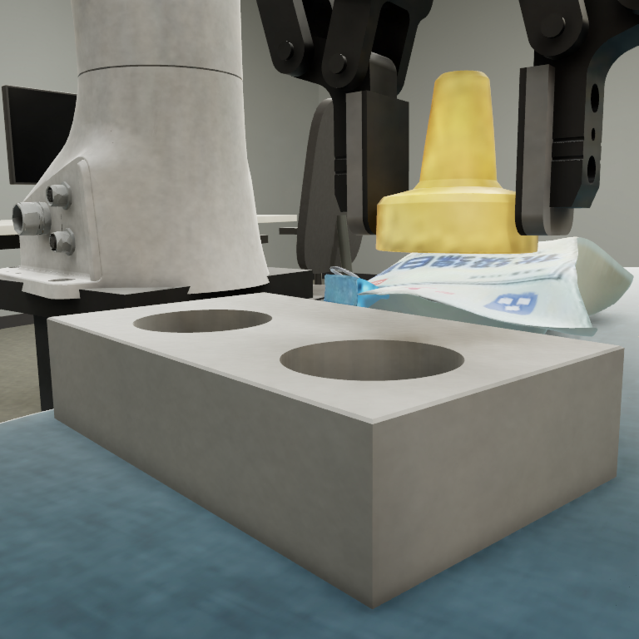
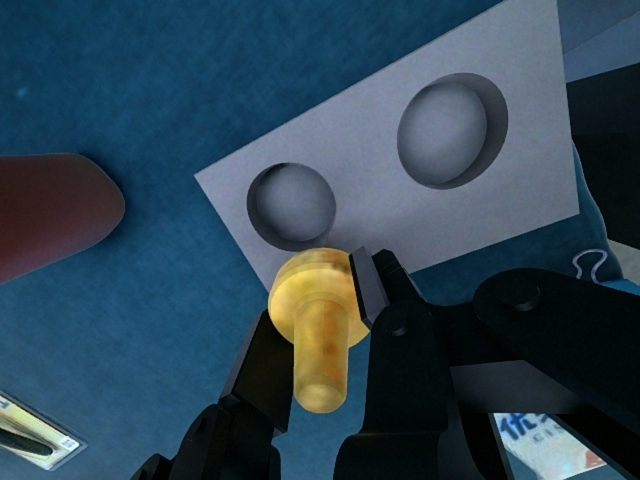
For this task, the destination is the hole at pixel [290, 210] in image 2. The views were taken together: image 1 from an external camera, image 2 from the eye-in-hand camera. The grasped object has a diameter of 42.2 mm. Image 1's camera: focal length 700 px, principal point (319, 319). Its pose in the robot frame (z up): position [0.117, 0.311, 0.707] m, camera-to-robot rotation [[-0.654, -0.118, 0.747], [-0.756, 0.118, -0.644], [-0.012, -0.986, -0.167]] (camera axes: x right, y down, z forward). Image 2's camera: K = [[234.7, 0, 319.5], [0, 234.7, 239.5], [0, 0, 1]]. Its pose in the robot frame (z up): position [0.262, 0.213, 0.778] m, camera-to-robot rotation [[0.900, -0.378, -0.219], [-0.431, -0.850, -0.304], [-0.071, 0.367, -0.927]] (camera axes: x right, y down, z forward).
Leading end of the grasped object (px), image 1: (455, 252)
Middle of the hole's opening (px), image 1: (371, 357)
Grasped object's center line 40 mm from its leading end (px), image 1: (457, 95)
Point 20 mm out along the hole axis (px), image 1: (371, 272)
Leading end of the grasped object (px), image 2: (323, 291)
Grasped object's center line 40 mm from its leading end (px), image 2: (317, 376)
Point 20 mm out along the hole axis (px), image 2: (281, 222)
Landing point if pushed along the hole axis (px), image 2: (325, 266)
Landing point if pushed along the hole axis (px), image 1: (453, 336)

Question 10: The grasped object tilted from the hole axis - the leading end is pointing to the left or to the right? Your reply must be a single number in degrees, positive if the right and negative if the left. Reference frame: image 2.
-1

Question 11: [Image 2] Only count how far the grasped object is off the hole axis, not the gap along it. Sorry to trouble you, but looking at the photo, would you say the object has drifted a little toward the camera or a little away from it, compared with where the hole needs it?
away

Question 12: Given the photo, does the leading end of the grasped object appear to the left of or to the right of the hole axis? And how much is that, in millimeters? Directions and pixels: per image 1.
Right, 20.4 mm

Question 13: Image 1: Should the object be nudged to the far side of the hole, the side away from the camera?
No
